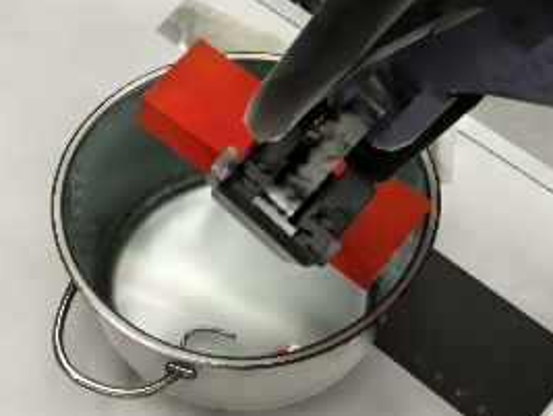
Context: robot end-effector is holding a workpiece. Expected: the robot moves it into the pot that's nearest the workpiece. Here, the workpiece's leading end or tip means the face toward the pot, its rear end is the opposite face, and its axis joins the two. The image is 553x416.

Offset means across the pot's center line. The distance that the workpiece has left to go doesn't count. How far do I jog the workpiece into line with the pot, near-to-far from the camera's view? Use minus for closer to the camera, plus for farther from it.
-1.5 mm
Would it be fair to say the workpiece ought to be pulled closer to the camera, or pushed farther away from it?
pulled
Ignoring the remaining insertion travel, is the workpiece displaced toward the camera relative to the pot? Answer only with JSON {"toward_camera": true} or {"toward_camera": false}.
{"toward_camera": false}
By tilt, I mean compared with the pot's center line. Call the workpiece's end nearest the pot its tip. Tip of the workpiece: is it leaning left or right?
Left.
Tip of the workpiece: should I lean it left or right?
Right.
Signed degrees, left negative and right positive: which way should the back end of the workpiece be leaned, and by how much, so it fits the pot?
-9°
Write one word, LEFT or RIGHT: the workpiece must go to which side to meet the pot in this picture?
LEFT
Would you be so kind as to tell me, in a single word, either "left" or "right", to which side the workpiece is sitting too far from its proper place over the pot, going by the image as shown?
right
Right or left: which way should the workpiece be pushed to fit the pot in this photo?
It should be pushed to the left.
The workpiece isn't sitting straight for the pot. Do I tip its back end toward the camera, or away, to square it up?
Away
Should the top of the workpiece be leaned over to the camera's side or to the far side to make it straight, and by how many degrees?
To the far side, 6 degrees.
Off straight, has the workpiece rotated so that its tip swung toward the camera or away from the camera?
Away from the camera
